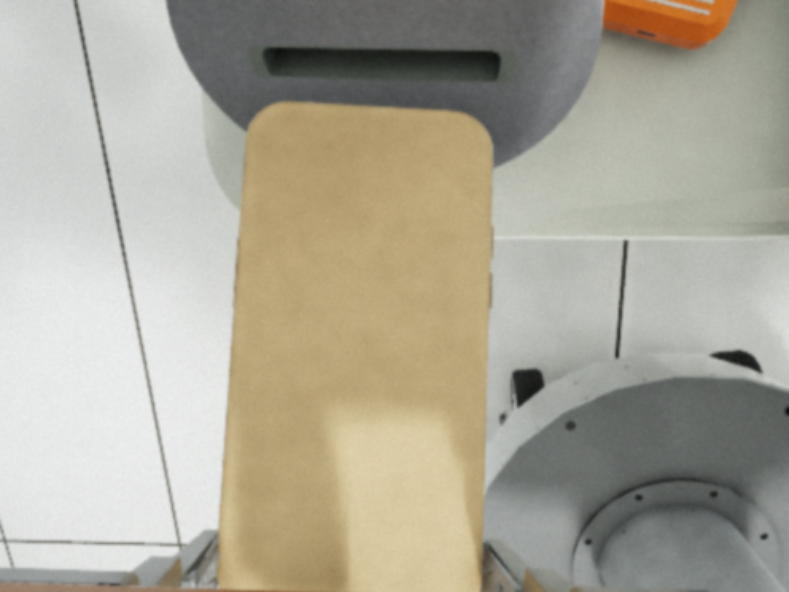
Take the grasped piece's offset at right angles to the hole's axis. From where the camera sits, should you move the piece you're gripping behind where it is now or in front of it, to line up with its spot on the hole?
Behind
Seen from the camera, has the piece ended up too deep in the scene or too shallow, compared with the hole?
Too shallow
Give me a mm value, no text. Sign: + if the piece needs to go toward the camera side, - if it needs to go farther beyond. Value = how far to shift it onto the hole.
-4.3
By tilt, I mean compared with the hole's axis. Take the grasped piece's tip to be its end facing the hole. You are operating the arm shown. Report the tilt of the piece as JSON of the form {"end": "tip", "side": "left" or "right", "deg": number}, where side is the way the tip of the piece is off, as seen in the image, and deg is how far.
{"end": "tip", "side": "left", "deg": 5}
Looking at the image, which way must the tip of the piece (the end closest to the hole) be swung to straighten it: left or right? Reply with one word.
right
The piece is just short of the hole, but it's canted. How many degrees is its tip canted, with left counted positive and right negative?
+5°
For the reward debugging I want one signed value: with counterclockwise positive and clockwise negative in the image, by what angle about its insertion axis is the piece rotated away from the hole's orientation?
-8°
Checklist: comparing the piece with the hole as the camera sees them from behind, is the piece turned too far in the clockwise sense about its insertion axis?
Yes
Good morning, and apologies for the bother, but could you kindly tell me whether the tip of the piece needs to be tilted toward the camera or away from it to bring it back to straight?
Away
